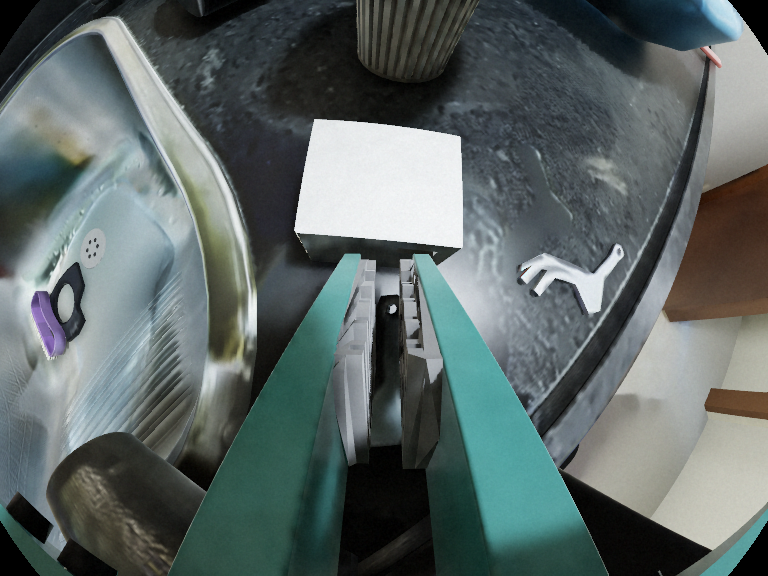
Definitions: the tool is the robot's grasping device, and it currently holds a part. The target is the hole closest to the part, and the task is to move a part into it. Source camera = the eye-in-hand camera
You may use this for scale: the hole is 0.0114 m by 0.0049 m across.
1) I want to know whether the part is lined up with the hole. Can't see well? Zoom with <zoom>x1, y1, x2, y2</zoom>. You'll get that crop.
<zoom>240, 200, 480, 440</zoom>
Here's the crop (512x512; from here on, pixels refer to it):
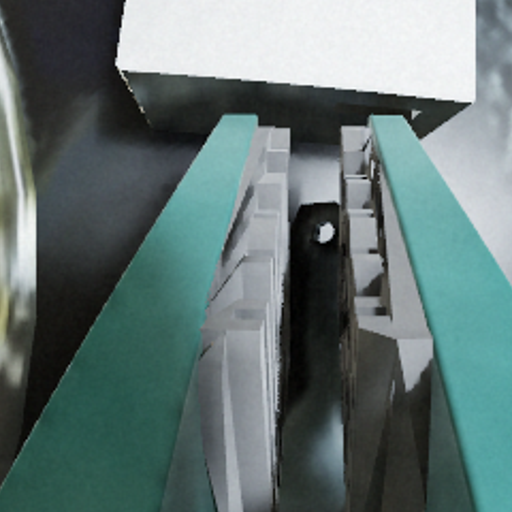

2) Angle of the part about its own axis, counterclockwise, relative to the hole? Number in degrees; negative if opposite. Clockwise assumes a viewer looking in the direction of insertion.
19
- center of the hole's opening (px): [375, 111]
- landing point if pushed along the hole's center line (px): [332, 108]
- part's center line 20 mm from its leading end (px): [317, 352]
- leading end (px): [327, 202]
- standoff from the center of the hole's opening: 12.7 mm
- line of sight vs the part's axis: 84 degrees
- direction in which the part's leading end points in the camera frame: [0.07, -0.99, 0.13]

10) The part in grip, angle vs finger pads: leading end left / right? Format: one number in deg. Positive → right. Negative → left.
4

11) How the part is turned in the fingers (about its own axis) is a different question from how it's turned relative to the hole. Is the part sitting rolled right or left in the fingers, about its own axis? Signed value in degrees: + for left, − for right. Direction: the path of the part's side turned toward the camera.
13

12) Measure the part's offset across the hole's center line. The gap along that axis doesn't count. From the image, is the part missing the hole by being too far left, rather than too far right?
Yes
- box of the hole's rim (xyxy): [331, 102, 421, 119]
